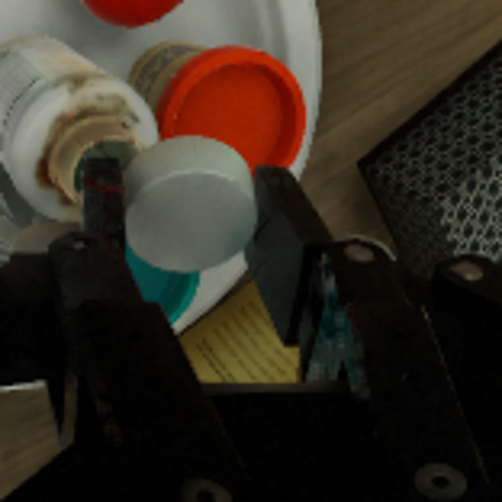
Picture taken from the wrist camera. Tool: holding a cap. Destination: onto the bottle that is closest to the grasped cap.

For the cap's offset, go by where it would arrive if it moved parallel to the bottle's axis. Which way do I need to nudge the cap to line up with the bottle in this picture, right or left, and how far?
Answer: Left, 4 mm
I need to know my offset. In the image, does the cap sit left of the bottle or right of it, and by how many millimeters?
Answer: Right of it, 4 mm
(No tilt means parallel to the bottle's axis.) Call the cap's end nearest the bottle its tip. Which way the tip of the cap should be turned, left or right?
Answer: It should be turned to the left.
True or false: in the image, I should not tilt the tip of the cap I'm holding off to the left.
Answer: False
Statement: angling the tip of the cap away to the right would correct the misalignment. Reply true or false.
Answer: false
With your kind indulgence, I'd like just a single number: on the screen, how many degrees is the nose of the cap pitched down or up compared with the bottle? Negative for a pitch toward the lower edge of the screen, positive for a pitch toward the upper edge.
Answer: +18°
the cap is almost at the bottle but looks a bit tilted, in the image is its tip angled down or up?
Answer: its tip is angled up.
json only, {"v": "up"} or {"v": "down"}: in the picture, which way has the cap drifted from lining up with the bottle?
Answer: {"v": "up"}
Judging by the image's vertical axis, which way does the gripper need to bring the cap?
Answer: Down
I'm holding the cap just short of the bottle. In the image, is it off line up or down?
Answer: up
